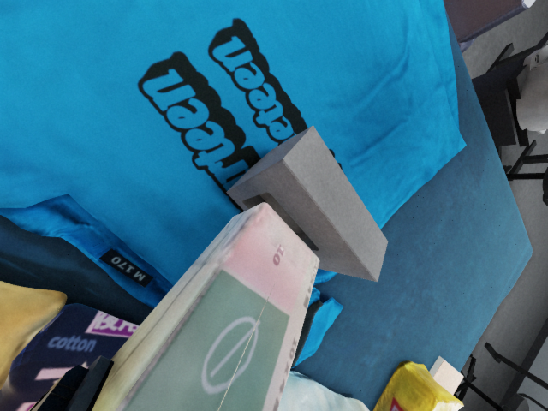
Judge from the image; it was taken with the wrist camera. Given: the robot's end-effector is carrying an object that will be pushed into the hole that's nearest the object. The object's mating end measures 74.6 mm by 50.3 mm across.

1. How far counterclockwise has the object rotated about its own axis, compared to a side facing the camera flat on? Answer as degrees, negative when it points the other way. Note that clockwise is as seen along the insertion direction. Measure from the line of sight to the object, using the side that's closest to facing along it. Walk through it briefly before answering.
Across its leading end, its midline runs from (249,208) to (300,260)
Square to the camera, that would run from (242,217) to (312,255)
So it's rolled about 30° clockwise
Answer: -30

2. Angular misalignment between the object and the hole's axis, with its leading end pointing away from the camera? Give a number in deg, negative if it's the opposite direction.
+12

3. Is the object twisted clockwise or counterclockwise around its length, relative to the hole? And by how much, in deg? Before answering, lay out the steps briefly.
Across its leading end, its midline runs from (249,208) to (300,260)
Matched to the hole, that would run from (250,207) to (299,260)
So it's rolled about 2° counterclockwise
Answer: counterclockwise, 2°

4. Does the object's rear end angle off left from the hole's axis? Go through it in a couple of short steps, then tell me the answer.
Leading end at (276,236)
50 mm back along its center line: (248,289)
If it were straight, that would be at (242,287)
The difference has a component of 6.1 px right
At about 1.37 px/mm, that's 6.1 / 1.37 = 4.5 mm
Its rear end leans asin(4.5 / 50) = 5° that way, so its leading end points left
Answer: no

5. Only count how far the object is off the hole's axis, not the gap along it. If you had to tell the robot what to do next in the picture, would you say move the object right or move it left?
I'd say move it left.

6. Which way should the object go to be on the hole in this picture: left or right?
left

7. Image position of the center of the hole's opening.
(278,224)

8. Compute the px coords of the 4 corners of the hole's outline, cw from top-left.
(241,201), (268,190), (320,251), (286,247)

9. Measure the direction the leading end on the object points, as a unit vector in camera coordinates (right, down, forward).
[0.41, -0.64, 0.65]

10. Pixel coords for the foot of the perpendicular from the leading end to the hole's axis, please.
(271,235)

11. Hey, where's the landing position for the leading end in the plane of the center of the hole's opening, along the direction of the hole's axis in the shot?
(284,224)
